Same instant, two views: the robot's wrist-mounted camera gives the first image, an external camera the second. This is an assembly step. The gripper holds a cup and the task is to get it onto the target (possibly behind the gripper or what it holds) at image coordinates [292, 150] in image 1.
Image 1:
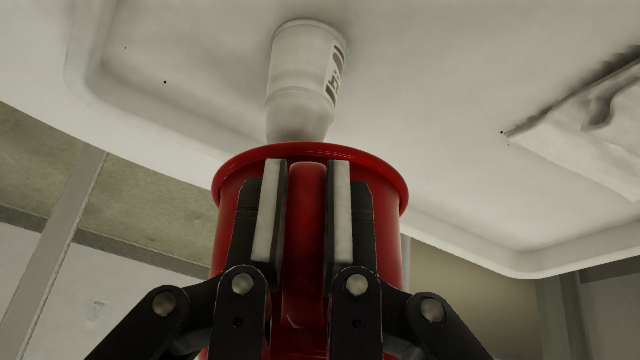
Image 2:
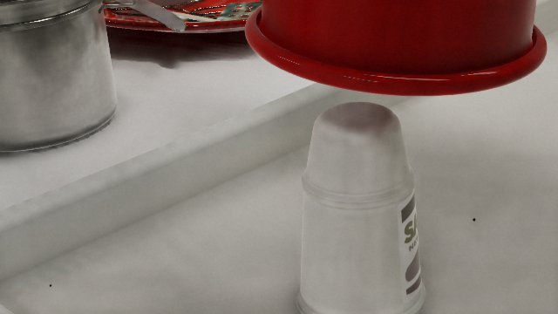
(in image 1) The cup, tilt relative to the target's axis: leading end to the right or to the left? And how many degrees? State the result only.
left, 5 degrees
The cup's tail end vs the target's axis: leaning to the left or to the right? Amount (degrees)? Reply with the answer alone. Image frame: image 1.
right, 5 degrees
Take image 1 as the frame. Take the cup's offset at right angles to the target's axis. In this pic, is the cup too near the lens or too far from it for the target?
Too near
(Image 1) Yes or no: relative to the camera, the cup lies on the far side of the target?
No
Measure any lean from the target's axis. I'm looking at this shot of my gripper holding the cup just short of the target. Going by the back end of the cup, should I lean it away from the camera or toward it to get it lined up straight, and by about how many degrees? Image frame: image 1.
Away from the camera, 2°
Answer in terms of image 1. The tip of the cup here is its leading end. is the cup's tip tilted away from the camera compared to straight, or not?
yes
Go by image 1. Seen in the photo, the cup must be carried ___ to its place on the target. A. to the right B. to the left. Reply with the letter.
B
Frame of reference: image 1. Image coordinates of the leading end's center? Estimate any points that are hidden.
[310, 194]
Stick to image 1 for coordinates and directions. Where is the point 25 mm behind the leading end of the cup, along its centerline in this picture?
[307, 243]
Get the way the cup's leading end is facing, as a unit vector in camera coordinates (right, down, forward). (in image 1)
[0.03, -0.86, 0.52]
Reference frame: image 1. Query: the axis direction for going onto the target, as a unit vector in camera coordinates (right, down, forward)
[0.12, -0.86, 0.50]
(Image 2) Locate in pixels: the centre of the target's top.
[356, 112]
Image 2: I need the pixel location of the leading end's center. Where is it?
[393, 42]
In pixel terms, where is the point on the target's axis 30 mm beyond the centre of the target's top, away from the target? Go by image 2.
[353, 23]
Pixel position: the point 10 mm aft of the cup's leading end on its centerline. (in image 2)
[395, 11]
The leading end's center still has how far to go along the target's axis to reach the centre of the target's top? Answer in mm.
24.1 mm
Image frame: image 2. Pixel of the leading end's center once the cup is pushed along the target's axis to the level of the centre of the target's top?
[394, 114]
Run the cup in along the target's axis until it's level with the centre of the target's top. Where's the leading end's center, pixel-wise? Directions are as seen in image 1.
[316, 152]
